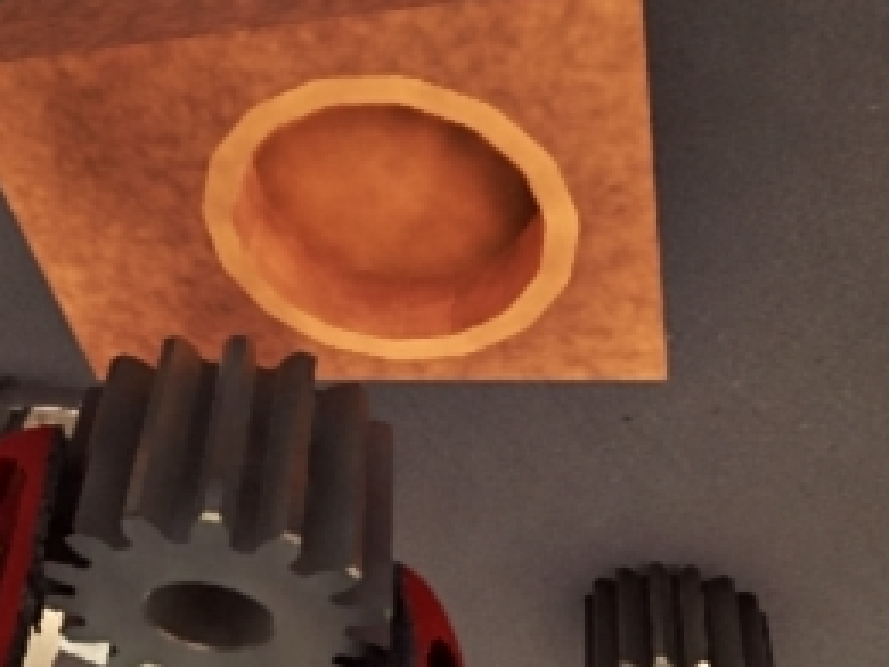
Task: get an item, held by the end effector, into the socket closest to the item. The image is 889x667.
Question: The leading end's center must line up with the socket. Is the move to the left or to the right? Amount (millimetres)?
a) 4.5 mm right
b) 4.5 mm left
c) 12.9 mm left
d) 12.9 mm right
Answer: d
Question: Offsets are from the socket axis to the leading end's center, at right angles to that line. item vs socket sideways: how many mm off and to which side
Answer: 12.9 mm, left
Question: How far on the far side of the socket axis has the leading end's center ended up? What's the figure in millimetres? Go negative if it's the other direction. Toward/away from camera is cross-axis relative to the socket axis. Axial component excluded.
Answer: +9.4
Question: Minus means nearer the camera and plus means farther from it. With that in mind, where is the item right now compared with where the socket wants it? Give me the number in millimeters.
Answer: +9.4 mm
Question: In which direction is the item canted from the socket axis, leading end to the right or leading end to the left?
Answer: Left
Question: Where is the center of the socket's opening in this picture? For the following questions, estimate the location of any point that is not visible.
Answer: x=382, y=231
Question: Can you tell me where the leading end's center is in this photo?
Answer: x=235, y=438
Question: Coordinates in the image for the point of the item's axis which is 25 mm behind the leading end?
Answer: x=208, y=615
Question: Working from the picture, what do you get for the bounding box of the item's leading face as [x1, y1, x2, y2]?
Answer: [82, 332, 393, 527]
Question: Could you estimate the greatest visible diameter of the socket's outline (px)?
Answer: 317 px
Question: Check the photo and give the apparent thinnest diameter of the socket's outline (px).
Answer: 233 px
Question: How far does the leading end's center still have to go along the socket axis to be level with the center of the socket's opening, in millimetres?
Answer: 37.2 mm
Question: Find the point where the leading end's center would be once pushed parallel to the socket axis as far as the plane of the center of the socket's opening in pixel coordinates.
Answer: x=290, y=253
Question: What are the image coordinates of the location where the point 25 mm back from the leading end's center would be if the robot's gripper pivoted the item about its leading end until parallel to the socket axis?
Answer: x=184, y=609
